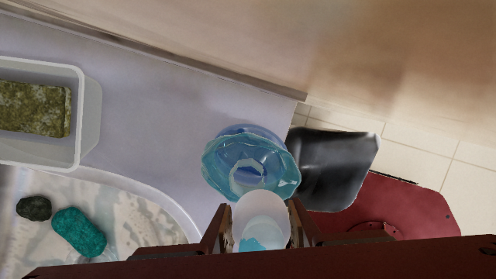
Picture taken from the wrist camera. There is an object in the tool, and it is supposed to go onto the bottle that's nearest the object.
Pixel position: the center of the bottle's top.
(246, 181)
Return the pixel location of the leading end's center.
(260, 214)
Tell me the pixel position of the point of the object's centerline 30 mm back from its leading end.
(261, 239)
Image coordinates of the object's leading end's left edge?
(233, 213)
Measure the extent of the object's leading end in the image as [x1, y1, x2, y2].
[234, 189, 287, 239]
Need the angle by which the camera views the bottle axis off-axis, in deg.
15°
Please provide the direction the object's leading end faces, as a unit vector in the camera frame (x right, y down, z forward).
[0.02, -0.17, 0.99]
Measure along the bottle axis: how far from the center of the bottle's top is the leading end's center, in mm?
Can't tell exactly at this size: roughly 31 to 54 mm. A closer look would help.
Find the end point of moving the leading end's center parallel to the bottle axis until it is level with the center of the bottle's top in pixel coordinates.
(260, 196)
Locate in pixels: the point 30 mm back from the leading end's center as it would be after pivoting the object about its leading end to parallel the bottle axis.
(261, 237)
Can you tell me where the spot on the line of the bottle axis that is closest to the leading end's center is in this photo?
(244, 197)
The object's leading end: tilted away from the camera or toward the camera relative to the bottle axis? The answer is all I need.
Toward
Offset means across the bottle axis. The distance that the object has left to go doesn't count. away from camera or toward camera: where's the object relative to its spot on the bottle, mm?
away from camera, 9.9 mm
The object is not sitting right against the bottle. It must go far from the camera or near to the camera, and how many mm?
Near to the camera, by 9.9 mm.
